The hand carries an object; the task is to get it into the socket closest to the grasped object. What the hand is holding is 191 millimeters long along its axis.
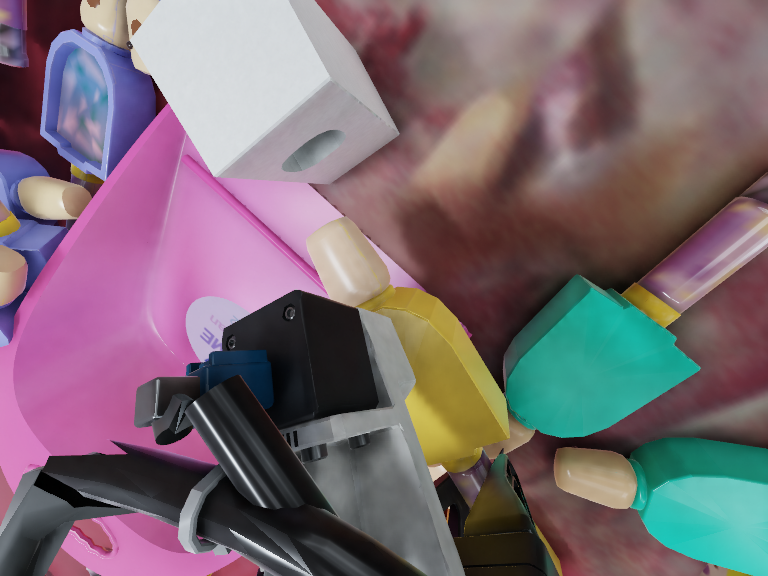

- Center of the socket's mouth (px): (314, 152)
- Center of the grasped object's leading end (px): (325, 226)
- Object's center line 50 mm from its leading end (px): (384, 325)
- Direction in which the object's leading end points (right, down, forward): [-0.50, -0.85, -0.14]
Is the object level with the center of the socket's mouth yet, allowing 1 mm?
No
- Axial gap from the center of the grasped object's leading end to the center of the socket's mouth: 27 mm
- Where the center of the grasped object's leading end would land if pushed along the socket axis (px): (291, 168)
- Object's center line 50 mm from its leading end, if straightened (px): (383, 326)
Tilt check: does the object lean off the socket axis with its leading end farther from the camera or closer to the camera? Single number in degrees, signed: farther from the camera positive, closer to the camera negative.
-1
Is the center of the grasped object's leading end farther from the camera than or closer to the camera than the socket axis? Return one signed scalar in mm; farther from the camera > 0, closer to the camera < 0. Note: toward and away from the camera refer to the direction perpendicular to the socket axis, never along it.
3
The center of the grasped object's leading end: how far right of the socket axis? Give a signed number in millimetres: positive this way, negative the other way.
-11
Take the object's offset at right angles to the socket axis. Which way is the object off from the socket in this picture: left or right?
left
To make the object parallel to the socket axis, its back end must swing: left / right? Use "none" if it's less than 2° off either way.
none
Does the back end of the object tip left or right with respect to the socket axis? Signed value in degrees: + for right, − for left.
1
